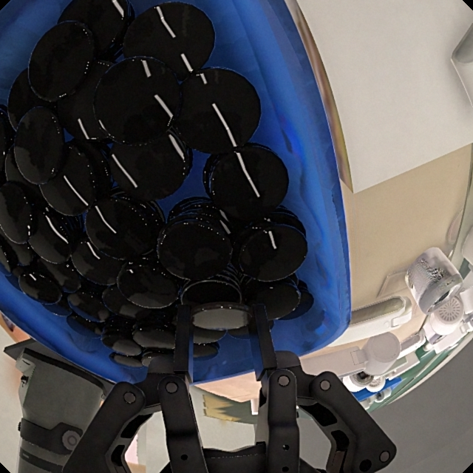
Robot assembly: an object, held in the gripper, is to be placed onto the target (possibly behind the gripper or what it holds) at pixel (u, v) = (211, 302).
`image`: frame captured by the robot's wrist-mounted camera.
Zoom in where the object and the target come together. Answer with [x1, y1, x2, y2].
[160, 280, 280, 400]
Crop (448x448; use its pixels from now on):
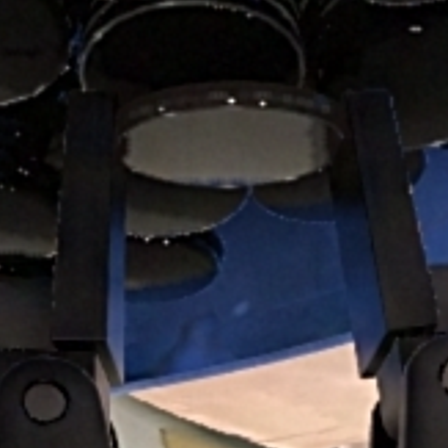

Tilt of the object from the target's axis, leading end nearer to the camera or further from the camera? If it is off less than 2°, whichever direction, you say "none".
nearer

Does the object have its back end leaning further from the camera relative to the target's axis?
yes

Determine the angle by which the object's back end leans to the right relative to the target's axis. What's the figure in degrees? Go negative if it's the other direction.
-1.8

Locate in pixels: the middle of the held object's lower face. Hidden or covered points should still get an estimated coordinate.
x=229, y=131

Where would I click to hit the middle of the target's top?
x=192, y=85

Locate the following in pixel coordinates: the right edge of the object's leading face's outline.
x=351, y=126

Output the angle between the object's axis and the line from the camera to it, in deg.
68.4°

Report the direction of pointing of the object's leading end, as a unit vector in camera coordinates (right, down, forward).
[-0.06, -0.75, 0.66]

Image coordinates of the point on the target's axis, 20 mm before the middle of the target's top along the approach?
x=197, y=193

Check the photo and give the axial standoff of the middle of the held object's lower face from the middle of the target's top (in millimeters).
9.5 mm

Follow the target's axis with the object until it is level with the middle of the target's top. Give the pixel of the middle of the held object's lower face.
x=226, y=82
